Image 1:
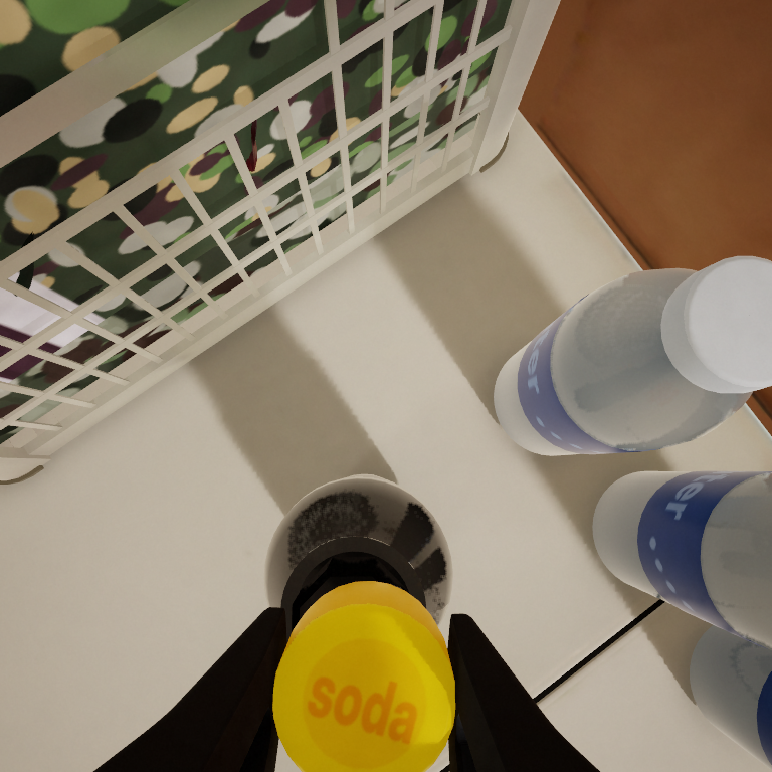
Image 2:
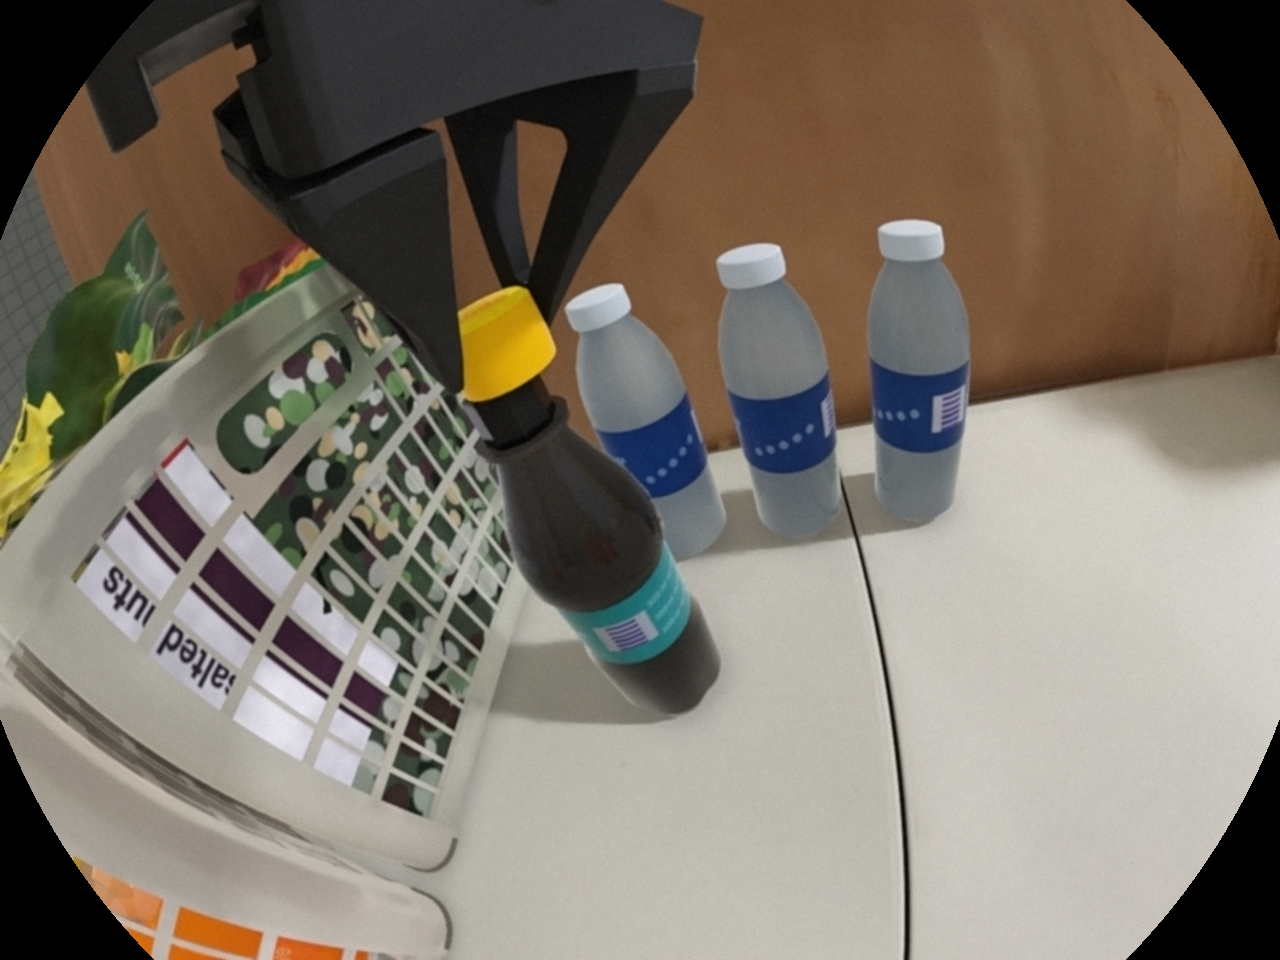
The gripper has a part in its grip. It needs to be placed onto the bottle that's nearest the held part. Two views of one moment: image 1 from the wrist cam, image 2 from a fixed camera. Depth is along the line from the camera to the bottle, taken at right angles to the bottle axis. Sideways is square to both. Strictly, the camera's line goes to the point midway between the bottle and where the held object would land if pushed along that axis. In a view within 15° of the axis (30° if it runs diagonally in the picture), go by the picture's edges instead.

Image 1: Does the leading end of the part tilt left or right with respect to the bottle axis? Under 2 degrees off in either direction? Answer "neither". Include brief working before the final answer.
Leading end at (367, 660)
10 mm back along its center line: (365, 680)
If it were straight, that would be at (366, 679)
The difference has a component of 0.8 px left
At about 6.2 px/mm, that's 0.8 / 6.2 = 0.1 mm
Its back end leans asin(0.1 / 10) = 1° that way, so its leading end points right
Answer: neither
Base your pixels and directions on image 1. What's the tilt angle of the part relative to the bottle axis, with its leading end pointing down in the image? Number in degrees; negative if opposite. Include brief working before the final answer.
Leading end at (367, 660)
10 mm back along its center line: (365, 680)
If it were straight, that would be at (366, 679)
The difference has a component of 1.0 px down in the image
At about 6.52 px/mm, that's 1.0 / 6.52 = 0.2 mm
Its back end leans asin(0.2 / 10) = 1° that way, so its leading end points up in the image
Answer: -1
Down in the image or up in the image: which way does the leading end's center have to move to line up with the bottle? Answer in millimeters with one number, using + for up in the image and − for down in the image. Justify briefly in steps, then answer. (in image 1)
Leading end at (367, 660), bottle at (351, 629)
Gap along the axis ≈ 2.5 mm
Pushed straight on, it lands at (367, 656)
Its miss has a component of 26.9 px down in the image
Scale that way ≈ 5.75 px/mm
Offset = 26.9 / 5.75 = 4.7 mm
Answer: 4.7
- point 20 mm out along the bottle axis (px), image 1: (346, 663)
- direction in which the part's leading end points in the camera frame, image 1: [-0.01, 0.11, 0.99]
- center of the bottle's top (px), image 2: (497, 383)
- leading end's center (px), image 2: (509, 370)
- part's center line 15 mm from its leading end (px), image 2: (483, 323)
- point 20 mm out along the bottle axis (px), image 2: (463, 321)
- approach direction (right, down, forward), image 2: [0.33, 0.73, 0.60]
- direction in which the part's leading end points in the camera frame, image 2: [0.33, 0.72, 0.61]
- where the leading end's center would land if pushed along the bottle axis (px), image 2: (513, 378)
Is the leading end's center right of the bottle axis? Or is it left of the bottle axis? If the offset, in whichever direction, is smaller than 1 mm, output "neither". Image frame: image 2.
right
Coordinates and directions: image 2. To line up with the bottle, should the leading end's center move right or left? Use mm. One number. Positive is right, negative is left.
-4.5
